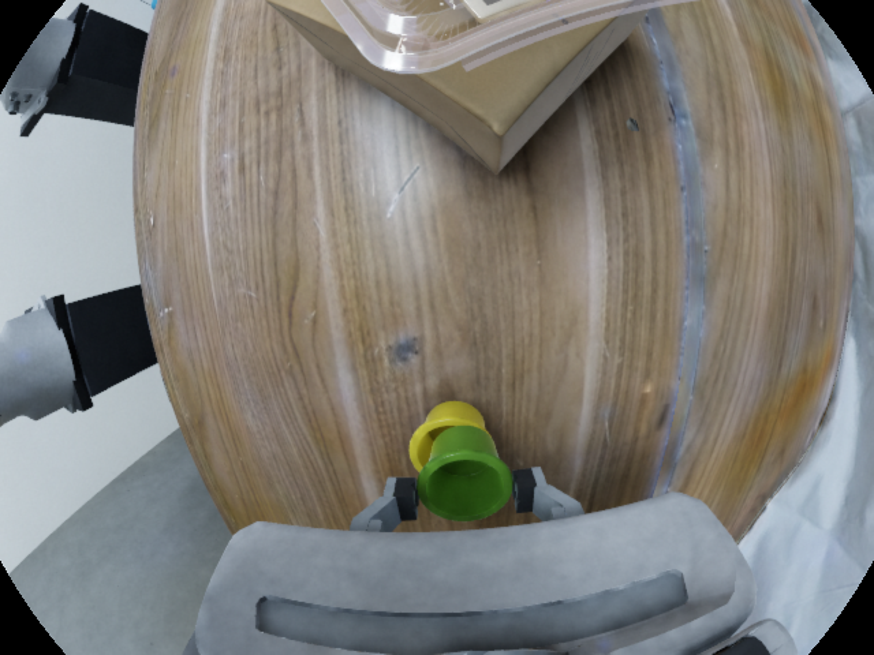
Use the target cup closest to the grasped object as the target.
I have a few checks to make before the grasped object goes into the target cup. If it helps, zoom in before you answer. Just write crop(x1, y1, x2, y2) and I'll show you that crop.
crop(380, 380, 540, 540)
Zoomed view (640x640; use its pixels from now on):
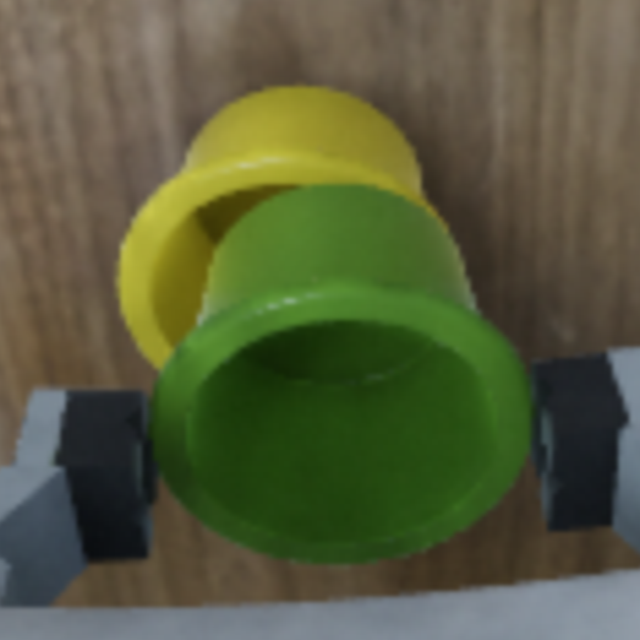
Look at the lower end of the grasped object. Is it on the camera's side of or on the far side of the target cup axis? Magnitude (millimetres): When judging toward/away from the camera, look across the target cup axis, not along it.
7 mm to the camera's side
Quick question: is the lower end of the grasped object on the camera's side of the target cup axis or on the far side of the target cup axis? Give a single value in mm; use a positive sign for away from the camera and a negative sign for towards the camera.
-7
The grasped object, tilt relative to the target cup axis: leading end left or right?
Left
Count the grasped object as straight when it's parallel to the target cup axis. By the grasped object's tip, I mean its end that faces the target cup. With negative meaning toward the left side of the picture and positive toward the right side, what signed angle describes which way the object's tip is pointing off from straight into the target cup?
-3°
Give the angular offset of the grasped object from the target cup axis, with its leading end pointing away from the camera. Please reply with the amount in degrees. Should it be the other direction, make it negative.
1
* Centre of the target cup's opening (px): (288, 302)
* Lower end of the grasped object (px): (336, 287)
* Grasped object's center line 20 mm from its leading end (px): (339, 367)
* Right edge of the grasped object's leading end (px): (463, 291)
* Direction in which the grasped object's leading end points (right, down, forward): [0.05, -0.25, 0.97]
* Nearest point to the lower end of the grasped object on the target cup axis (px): (286, 316)
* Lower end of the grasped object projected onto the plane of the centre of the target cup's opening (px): (337, 272)
